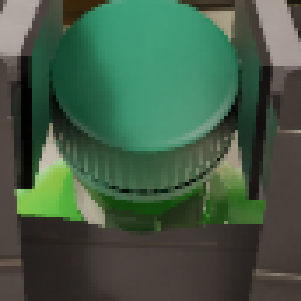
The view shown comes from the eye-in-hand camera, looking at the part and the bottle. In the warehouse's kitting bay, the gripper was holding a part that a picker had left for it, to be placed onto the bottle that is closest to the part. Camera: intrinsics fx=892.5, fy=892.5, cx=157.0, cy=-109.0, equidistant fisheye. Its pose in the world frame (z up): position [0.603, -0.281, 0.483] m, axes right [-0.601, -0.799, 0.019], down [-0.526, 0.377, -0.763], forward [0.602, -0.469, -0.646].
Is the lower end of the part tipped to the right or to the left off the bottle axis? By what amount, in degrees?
1 degree left
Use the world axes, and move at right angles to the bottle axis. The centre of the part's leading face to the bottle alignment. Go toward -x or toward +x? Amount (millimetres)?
0 mm
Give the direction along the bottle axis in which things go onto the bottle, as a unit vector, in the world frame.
[0.00, 0.00, -1.00]
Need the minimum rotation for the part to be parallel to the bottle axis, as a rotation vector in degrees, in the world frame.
[2, 4, 0]
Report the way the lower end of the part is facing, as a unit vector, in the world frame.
[0.07, -0.03, -1.00]
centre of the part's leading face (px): (143,119)
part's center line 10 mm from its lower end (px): (144,88)
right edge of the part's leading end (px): (234,121)
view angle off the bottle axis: 32 degrees
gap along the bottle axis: 13 mm
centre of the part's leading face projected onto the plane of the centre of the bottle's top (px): (142,159)
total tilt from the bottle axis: 4 degrees
